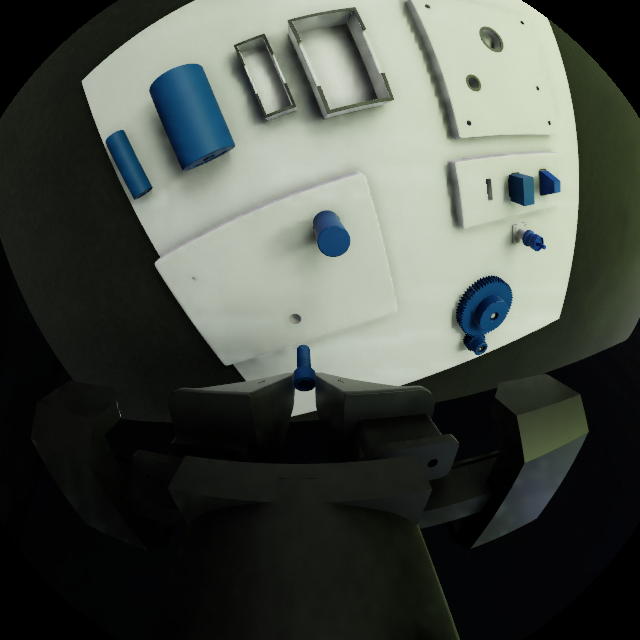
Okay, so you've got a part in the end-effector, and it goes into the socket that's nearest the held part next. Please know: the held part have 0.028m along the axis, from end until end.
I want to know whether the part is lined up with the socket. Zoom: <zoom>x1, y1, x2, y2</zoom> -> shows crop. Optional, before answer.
<zoom>250, 310, 360, 420</zoom>
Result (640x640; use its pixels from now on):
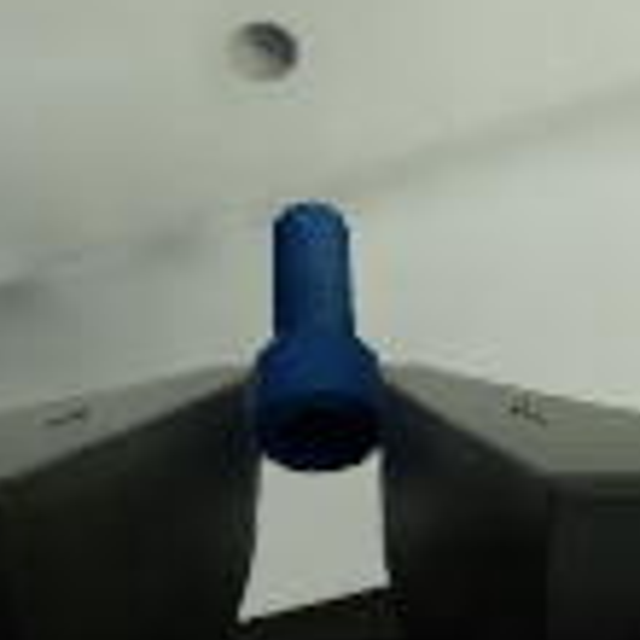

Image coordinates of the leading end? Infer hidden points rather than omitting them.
(310, 230)

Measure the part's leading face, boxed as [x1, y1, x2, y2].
[272, 201, 348, 257]

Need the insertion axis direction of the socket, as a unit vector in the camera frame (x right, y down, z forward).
[-0.08, -0.58, 0.81]

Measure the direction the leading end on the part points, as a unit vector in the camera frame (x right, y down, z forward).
[-0.07, -0.59, 0.81]

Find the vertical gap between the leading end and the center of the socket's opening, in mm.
35 mm

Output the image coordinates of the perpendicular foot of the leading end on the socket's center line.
(263, 240)

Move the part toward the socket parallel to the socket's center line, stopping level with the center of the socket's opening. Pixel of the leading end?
(302, 44)

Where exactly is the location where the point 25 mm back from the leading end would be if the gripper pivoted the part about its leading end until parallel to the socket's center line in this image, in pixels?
(319, 405)

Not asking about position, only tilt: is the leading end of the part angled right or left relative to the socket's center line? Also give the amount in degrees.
0 degrees

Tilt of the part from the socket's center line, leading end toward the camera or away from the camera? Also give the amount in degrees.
Toward, 1 degree

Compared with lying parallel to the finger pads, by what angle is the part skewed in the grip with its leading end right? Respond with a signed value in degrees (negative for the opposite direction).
-2
